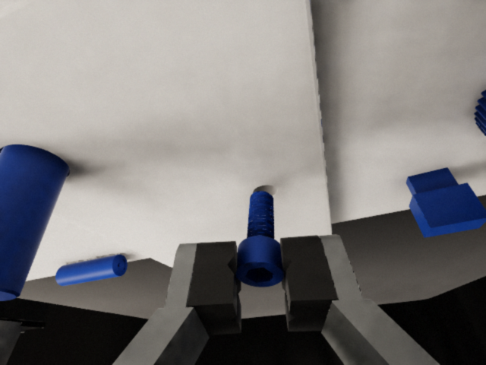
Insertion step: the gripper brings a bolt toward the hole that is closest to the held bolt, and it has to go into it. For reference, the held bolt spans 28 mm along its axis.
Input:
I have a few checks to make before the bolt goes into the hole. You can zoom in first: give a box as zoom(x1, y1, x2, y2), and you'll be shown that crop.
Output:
zoom(200, 120, 390, 310)
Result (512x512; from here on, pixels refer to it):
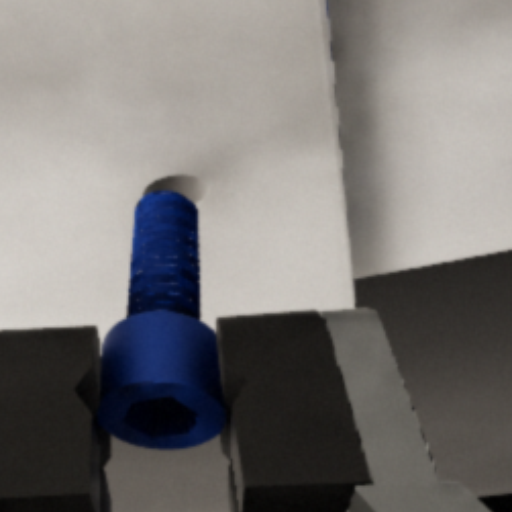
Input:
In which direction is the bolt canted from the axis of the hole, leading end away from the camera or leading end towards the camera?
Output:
Away
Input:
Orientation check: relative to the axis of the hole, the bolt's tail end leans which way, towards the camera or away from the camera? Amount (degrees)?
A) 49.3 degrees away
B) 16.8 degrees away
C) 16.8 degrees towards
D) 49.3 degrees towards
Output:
C
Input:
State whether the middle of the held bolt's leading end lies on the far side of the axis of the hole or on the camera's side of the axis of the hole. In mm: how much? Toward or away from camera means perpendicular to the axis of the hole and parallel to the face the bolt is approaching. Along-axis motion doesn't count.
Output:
Camera's side, 7.0 mm
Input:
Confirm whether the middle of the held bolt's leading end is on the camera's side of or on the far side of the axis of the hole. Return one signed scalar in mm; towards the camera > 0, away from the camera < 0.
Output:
7.0
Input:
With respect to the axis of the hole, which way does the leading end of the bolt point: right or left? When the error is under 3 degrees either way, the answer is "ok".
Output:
Right
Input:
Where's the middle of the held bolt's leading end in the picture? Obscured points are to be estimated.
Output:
[166, 212]
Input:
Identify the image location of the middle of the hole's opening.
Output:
[175, 193]
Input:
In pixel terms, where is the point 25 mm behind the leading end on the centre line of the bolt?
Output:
[161, 387]
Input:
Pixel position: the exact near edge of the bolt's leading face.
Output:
[164, 188]
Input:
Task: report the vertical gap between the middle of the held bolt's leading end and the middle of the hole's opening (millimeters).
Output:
6.8 mm
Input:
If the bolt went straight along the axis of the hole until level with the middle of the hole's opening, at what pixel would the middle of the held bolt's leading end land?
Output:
[160, 167]
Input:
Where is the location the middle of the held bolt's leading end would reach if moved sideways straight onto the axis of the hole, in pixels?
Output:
[181, 236]
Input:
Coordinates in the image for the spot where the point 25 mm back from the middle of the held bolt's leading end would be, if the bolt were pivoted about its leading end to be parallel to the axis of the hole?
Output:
[191, 415]
